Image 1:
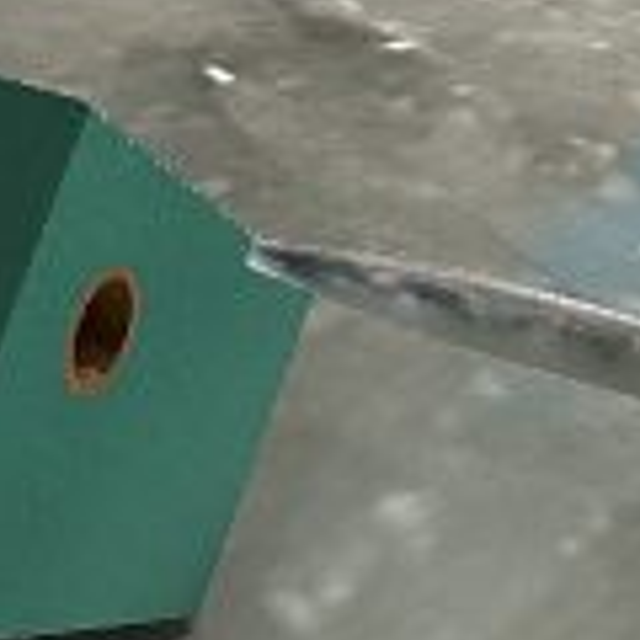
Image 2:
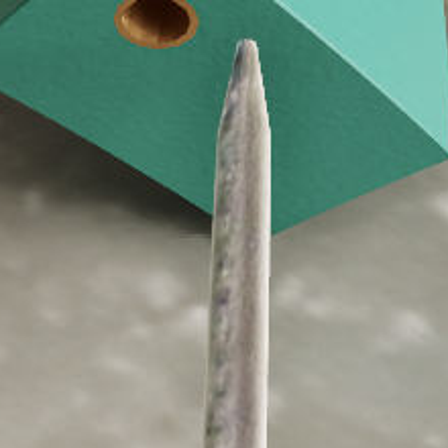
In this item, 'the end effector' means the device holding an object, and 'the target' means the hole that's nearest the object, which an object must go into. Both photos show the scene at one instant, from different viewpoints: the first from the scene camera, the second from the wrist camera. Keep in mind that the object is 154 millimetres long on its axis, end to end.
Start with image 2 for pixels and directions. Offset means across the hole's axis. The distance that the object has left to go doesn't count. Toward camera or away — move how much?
2.9 mm away from the camera.
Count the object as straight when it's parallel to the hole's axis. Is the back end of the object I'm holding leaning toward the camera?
Yes.
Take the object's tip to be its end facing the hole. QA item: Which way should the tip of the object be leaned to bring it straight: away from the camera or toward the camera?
The tip should be leaned 2.0° toward the camera.
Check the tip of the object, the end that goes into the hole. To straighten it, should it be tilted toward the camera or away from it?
Toward the camera
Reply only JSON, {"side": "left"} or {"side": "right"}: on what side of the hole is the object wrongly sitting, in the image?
{"side": "right"}
